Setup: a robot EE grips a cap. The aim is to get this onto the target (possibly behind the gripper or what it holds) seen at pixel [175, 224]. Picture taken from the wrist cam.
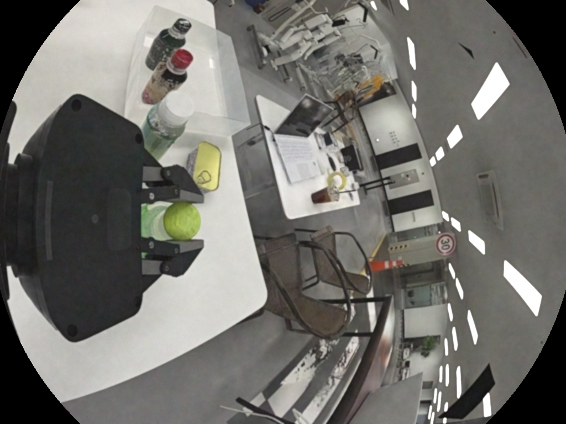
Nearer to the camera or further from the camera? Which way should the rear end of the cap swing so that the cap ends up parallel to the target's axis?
further
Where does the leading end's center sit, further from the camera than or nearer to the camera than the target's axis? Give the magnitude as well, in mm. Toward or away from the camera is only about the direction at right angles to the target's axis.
nearer, 0.2 mm
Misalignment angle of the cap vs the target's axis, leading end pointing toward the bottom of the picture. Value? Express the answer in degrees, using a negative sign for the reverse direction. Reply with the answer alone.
-2
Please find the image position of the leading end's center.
(180, 221)
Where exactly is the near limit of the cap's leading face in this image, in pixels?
(163, 228)
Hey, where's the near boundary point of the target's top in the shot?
(162, 229)
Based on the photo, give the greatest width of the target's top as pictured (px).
31 px
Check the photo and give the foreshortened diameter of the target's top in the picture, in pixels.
26 px
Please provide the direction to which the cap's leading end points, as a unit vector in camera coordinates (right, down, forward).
[-0.59, 0.06, 0.81]
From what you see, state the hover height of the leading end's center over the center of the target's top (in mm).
11.8 mm
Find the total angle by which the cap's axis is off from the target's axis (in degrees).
20°
